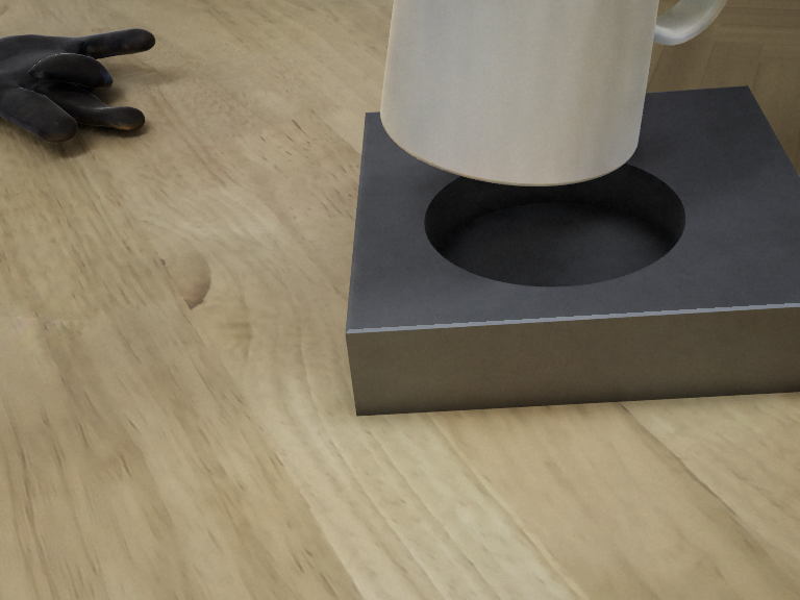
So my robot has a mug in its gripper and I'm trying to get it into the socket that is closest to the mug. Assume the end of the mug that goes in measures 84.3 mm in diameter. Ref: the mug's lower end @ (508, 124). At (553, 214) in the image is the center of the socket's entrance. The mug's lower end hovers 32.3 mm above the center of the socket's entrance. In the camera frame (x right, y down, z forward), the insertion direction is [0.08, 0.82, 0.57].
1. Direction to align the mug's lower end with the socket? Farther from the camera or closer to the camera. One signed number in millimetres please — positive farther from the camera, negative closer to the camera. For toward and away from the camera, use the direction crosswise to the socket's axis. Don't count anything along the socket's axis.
-4.3
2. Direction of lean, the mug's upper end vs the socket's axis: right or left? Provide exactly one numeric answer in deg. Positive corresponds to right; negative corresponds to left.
9
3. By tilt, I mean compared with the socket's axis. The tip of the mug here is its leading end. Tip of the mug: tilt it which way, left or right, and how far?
9° to the right
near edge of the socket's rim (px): (556, 287)
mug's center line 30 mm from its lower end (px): (520, 37)
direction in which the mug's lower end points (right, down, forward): [-0.07, 0.81, 0.58]
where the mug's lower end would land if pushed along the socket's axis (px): (511, 209)
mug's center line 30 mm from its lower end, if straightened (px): (505, 37)
